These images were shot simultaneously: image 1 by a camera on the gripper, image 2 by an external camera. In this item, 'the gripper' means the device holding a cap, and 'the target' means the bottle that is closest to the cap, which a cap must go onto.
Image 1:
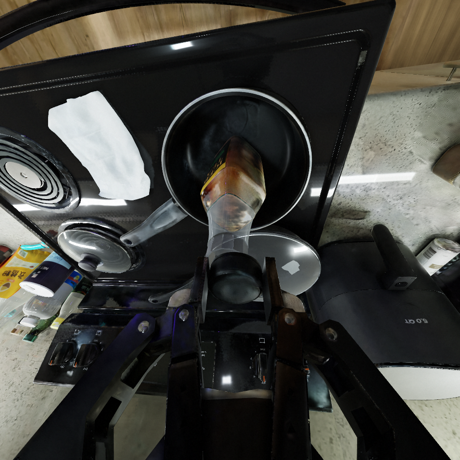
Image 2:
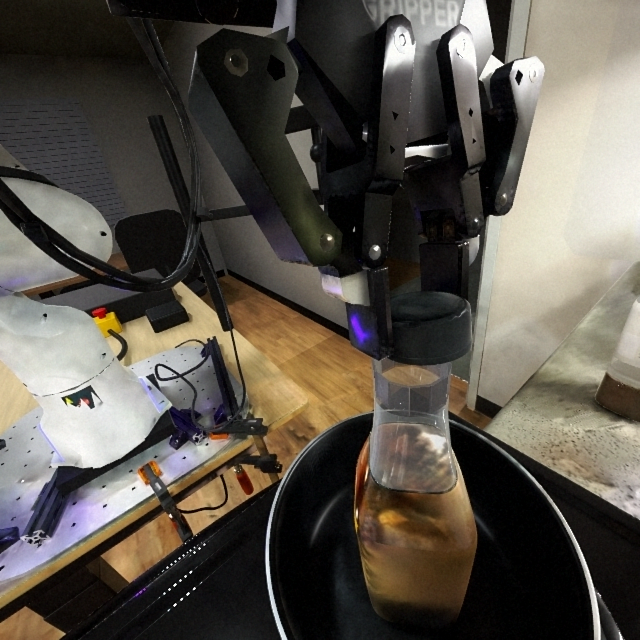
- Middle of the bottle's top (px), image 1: (226, 262)
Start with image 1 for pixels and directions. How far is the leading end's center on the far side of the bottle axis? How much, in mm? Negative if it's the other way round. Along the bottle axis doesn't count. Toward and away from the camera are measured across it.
-0.4
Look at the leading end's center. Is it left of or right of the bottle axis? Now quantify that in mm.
Right, 8.1 mm
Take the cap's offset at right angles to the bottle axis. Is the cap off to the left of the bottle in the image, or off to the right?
It's off to the right.
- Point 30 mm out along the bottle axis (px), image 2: (409, 302)
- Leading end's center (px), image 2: (422, 343)
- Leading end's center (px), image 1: (236, 268)
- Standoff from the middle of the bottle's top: 6.0 mm
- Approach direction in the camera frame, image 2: [0.15, 0.87, 0.47]
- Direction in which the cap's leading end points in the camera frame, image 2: [0.20, 0.91, 0.36]
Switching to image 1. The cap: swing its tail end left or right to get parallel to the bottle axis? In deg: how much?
0°
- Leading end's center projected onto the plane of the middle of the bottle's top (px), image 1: (236, 262)
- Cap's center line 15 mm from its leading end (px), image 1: (235, 284)
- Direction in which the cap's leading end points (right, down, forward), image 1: [0.06, -0.59, 0.81]
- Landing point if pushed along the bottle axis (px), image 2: (422, 354)
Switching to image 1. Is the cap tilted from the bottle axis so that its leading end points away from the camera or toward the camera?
Away
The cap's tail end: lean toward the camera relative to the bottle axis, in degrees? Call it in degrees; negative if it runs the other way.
+8
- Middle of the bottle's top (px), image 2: (409, 361)
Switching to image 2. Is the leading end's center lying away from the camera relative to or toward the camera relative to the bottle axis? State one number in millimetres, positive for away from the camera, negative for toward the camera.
+6.1
